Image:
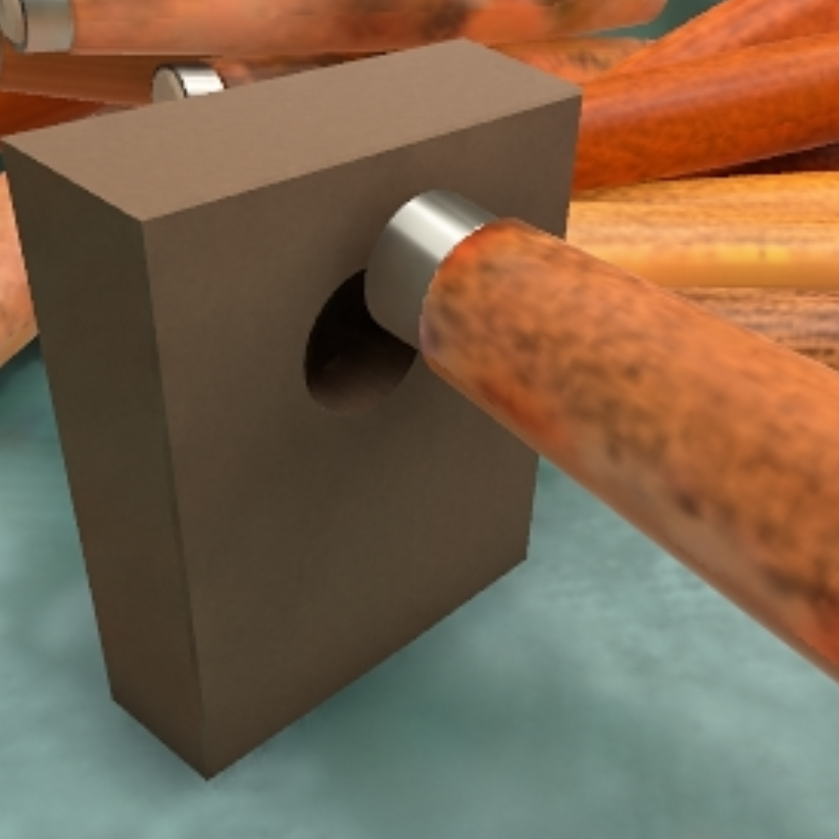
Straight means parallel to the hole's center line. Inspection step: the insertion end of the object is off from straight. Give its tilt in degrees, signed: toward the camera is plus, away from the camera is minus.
2°

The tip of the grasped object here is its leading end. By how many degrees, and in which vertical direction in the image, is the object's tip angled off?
3° up

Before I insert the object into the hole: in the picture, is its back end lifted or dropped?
Dropped

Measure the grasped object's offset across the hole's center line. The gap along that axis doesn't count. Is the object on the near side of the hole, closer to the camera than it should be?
Yes

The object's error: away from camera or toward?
Toward the camera.

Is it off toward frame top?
Yes

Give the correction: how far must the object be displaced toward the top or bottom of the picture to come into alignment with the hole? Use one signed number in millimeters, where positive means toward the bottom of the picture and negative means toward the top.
+11 mm

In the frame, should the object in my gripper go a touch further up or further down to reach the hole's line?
down
